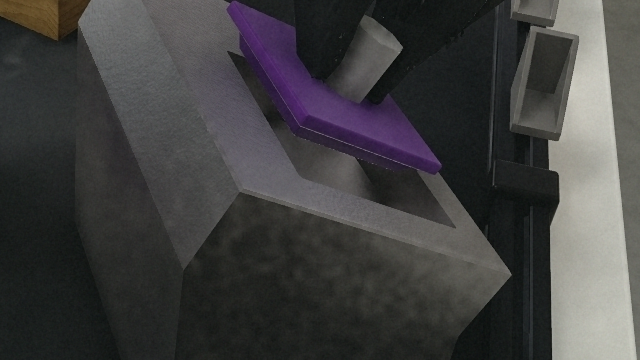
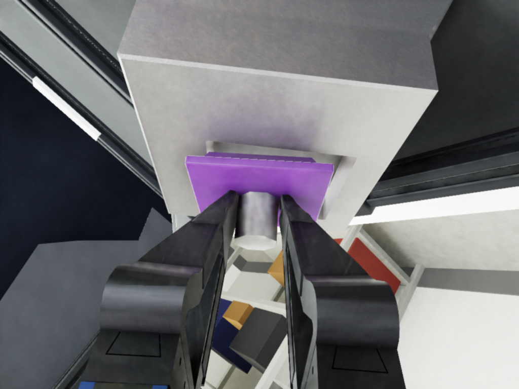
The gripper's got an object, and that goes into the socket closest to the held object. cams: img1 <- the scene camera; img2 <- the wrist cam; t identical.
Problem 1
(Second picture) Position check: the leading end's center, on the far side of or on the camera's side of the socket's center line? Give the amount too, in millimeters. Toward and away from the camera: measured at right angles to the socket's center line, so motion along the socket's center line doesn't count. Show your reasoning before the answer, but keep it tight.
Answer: The second picture: leading end at [259, 179], socket at [274, 186]
The first picture: leading end at [317, 110], socket at [341, 139]
Let g be the gap along the axis, d the offset away from the second picture's camera, and s the offset to the right in the second picture
s ≈ -6.3 mm
In the second picture it looks -2.1 mm out along the axis: 0.87 g + 0.49 d + 0.01 s = -2.1
In the first picture it looks 2.4 mm out along the axis: 0.94 g - 0.24 d + 0.23 s = 2.4
Solving: g = 2.1 mm, d = -7.9 mm
=> Camera's side, 7.9 mm

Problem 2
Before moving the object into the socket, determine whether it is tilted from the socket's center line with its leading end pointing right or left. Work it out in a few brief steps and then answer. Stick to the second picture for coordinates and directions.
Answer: Leading end at [259, 179]
20 mm back along its center line: [256, 224]
If it were straight, that would be at [255, 223]
The difference has a component of 1.4 px right
At about 2.55 px/mm, that's 1.4 / 2.55 = 0.5 mm
Its tail end leans asin(0.5 / 20) = 1° that way, so its leading end points left
=> Left

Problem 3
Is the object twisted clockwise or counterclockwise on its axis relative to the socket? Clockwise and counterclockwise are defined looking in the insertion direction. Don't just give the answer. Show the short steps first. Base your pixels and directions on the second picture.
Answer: Across its leading end, its midline runs from [211, 177] to [308, 182]
Matched to the socket, that would run from [211, 175] to [307, 183]
So it's rolled about 3° counterclockwise
=> Counterclockwise
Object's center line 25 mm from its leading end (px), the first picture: [371, 39]
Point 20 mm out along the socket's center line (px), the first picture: [383, 82]
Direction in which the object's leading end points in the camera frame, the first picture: [-0.58, 0.73, 0.36]
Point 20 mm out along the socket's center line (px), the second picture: [270, 228]
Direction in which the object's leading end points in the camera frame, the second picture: [0.06, -0.89, 0.46]
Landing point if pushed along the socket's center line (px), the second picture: [260, 175]
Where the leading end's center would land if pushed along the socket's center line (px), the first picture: [312, 116]

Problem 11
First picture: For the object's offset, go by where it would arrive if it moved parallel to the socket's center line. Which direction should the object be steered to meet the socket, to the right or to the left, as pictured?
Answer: It should be steered to the right.

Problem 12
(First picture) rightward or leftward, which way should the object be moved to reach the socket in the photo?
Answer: rightward
